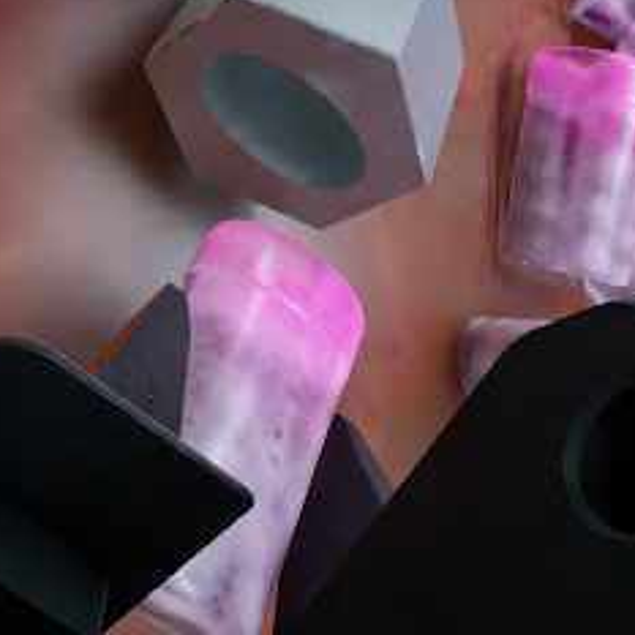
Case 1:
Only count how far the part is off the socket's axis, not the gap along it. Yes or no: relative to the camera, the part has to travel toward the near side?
Yes

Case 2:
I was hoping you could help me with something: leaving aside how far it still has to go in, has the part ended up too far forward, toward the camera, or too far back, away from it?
back

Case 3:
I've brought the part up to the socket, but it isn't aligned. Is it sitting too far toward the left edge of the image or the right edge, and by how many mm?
The right edge, 13.4 mm

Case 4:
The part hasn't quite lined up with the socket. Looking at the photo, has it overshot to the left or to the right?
It has overshot to the right.

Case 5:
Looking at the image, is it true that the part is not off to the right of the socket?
No

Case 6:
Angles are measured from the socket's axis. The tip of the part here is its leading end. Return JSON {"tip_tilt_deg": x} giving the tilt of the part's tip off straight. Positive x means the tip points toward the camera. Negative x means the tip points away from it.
{"tip_tilt_deg": 3}

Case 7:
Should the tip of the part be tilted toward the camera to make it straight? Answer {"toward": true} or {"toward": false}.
{"toward": false}
